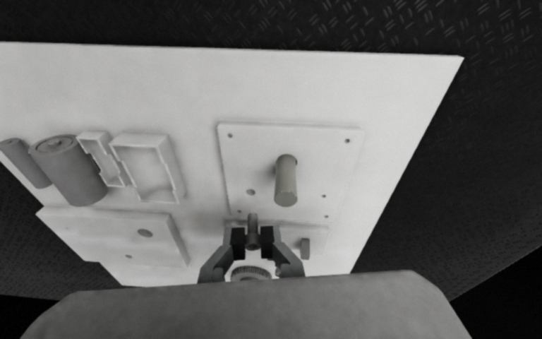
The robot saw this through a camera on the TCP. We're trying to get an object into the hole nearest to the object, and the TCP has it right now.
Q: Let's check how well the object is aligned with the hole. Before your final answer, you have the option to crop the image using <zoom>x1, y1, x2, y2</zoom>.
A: <zoom>200, 160, 300, 260</zoom>
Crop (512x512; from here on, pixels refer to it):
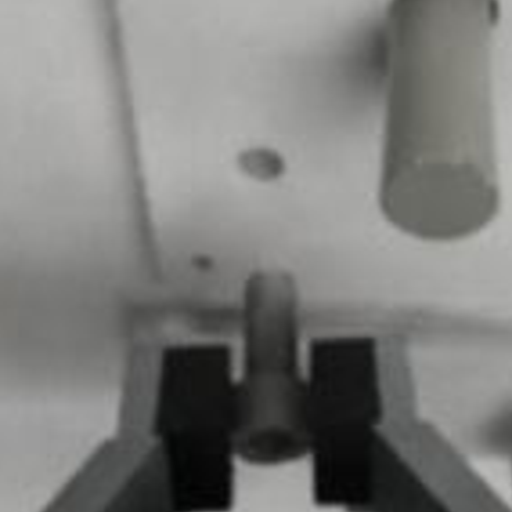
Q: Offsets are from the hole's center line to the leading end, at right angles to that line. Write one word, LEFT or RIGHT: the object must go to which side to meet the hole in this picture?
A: LEFT
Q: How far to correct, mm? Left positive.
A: 5.4 mm
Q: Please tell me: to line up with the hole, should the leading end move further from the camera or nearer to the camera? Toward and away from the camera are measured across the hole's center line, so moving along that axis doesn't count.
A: further
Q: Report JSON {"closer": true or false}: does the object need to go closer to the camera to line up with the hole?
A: {"closer": false}
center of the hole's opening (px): (260, 164)
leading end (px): (271, 283)
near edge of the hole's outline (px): (263, 148)
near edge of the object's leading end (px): (274, 267)
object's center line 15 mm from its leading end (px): (271, 363)
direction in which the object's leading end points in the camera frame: [-0.07, -0.66, 0.75]
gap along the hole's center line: 28.9 mm
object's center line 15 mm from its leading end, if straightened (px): (258, 361)
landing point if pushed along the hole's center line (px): (291, 159)
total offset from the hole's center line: 6.1 mm
